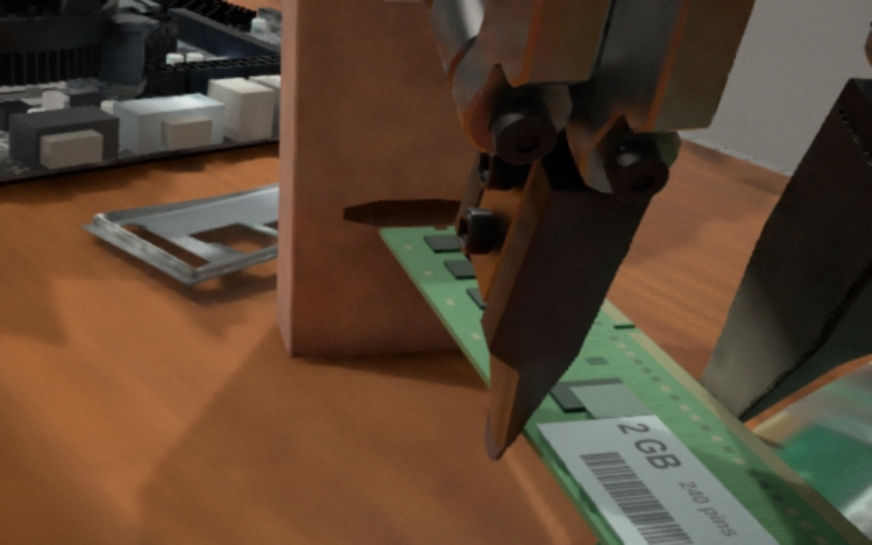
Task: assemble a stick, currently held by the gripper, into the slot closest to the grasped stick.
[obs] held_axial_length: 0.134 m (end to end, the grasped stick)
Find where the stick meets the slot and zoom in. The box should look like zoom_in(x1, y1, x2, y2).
zoom_in(190, 45, 690, 545)
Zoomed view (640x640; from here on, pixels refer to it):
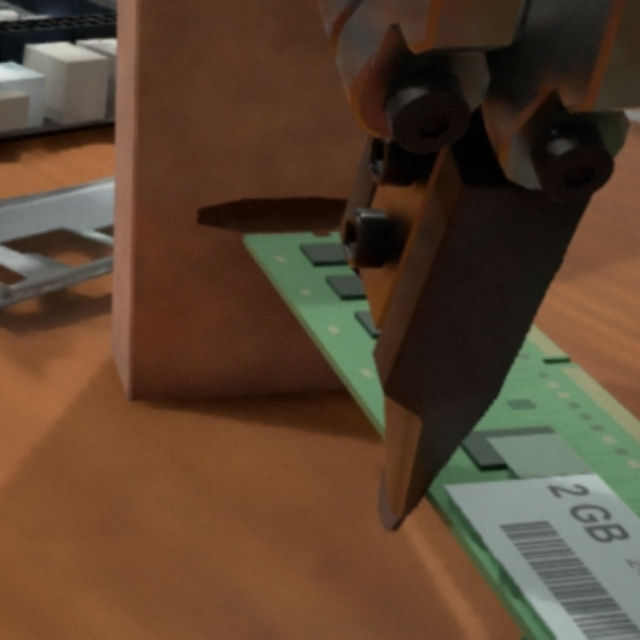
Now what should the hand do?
Tilt the stick's back end 3.2° toward the bottom of the picture, pivoting on its leading end. Shift the stick 2.7 mm to the left and 1.8 mm toward the bottom of the picture. Then slide it straight in.
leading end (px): x=337, y=235
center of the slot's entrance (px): x=296, y=214
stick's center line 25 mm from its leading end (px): x=384, y=289
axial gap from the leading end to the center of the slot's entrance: 15.1 mm
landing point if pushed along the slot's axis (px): x=312, y=202
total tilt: 3.2°
